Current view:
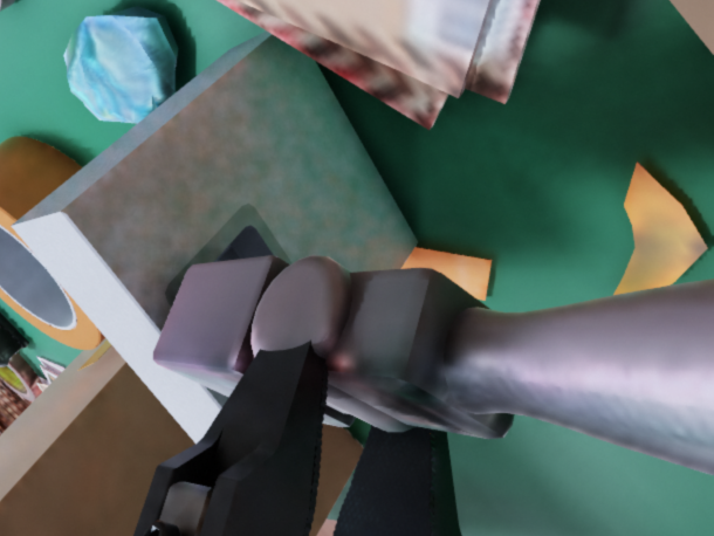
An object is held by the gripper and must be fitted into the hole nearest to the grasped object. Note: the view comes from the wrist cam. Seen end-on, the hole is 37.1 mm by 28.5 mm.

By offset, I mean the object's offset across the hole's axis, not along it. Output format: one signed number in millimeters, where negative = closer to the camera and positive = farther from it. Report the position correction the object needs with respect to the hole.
17
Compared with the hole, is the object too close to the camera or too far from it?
Too close
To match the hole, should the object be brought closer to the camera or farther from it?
Farther
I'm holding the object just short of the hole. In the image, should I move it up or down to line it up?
up
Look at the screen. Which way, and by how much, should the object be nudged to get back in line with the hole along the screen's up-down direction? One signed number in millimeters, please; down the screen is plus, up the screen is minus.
-6 mm
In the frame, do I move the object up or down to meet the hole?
up
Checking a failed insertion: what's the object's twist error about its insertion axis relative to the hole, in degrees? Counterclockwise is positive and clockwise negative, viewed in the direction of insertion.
22°
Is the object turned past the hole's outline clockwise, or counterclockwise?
counterclockwise
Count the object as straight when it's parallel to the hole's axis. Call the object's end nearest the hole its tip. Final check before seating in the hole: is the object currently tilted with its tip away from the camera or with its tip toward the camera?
It is tilted with its tip 4° away from the camera.
